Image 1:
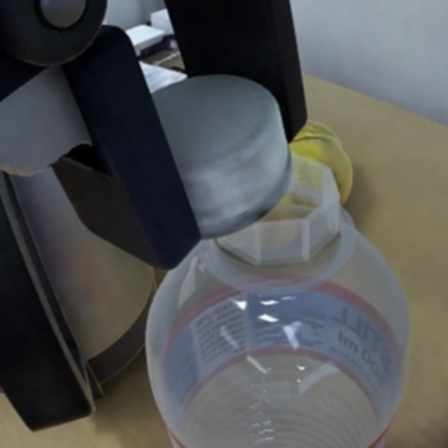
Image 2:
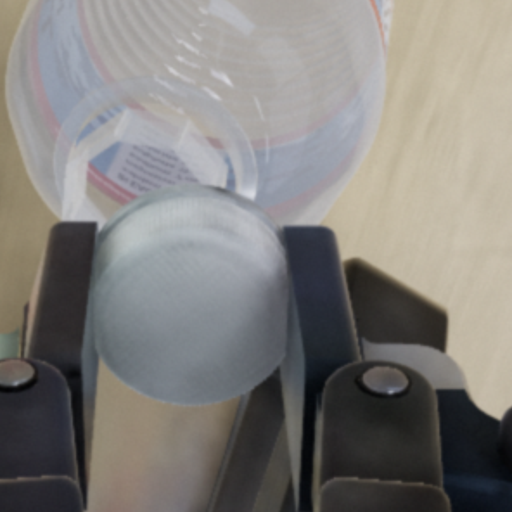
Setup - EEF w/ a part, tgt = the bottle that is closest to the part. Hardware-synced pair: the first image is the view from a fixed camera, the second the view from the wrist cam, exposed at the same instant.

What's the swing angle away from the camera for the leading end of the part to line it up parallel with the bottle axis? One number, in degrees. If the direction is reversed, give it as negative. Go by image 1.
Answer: -8.3
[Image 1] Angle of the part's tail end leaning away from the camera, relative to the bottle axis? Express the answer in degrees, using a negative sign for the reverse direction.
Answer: -8.3
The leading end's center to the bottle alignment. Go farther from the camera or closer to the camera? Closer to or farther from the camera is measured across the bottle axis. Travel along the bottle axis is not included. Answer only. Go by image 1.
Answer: Farther
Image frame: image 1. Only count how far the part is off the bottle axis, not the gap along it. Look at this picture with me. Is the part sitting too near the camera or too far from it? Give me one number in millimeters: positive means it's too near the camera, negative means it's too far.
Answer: +1.3 mm
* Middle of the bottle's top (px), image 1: [274, 186]
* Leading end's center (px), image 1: [209, 176]
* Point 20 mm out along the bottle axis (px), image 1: [268, 83]
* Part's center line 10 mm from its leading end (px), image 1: [195, 131]
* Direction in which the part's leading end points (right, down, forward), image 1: [0.26, 0.71, 0.65]
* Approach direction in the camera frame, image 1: [0.15, 0.82, 0.56]
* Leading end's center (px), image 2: [190, 276]
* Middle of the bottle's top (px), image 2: [139, 207]
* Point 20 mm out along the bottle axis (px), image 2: [108, 276]
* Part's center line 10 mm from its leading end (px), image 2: [192, 313]
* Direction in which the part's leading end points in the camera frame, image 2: [0.01, -0.42, 0.91]
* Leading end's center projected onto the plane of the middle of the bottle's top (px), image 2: [195, 261]
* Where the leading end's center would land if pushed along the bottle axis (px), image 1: [211, 196]
